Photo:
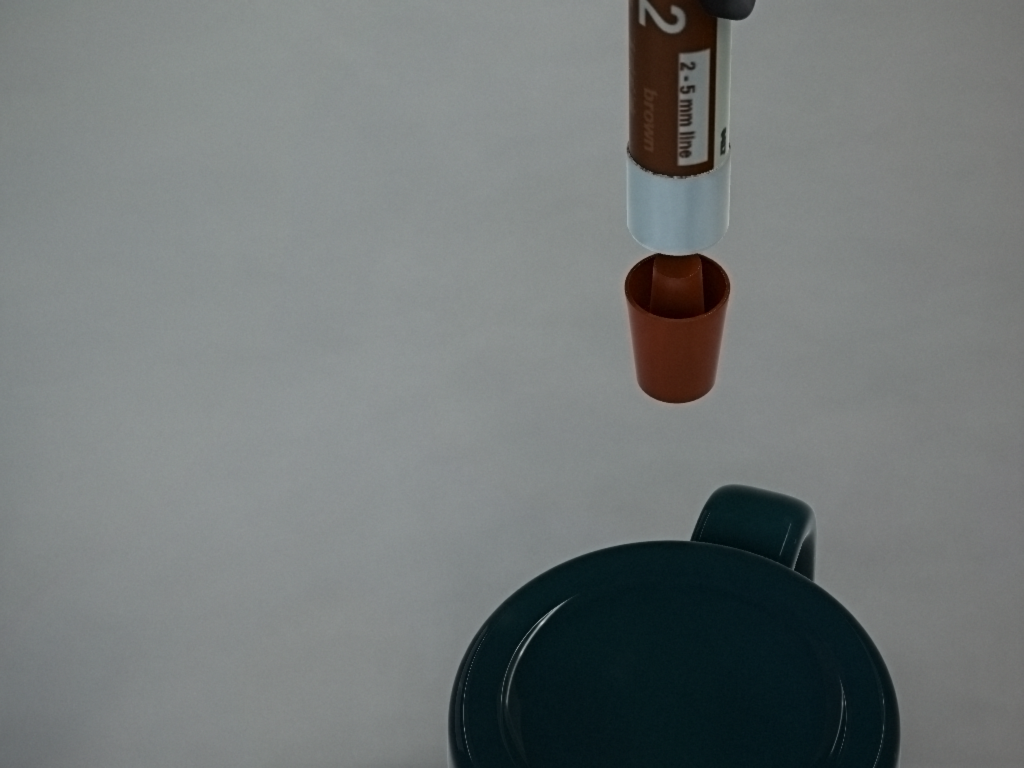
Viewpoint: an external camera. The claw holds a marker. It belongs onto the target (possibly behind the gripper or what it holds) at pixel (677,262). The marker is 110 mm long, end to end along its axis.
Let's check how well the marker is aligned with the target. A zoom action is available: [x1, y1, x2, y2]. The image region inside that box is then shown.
[570, 80, 800, 310]
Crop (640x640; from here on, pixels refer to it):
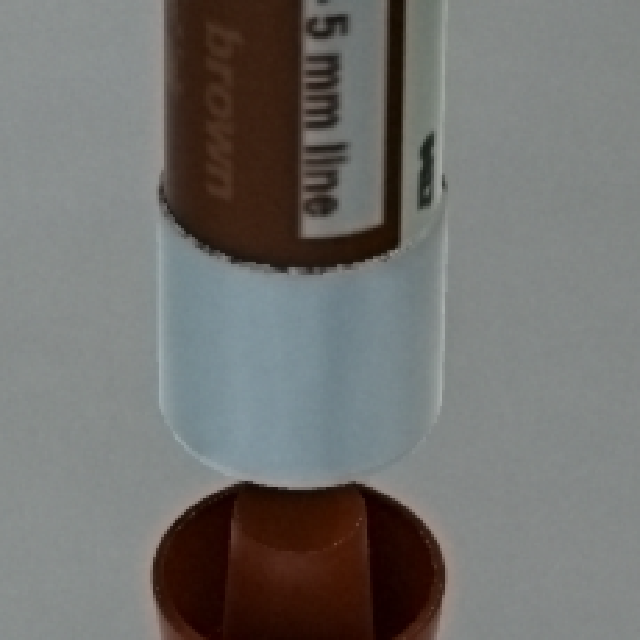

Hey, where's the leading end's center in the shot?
x=299, y=408

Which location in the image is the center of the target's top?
x=299, y=507

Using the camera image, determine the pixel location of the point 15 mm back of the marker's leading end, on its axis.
x=303, y=211

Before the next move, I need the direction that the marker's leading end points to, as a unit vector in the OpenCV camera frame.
[0.03, 0.76, 0.65]

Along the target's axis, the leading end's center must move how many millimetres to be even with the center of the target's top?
8 mm

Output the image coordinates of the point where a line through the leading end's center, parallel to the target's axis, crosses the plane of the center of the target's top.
x=298, y=506

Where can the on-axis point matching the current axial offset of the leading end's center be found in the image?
x=301, y=409

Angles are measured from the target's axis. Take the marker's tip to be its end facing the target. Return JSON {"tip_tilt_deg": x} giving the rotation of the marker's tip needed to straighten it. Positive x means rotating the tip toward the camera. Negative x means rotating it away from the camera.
{"tip_tilt_deg": -5}
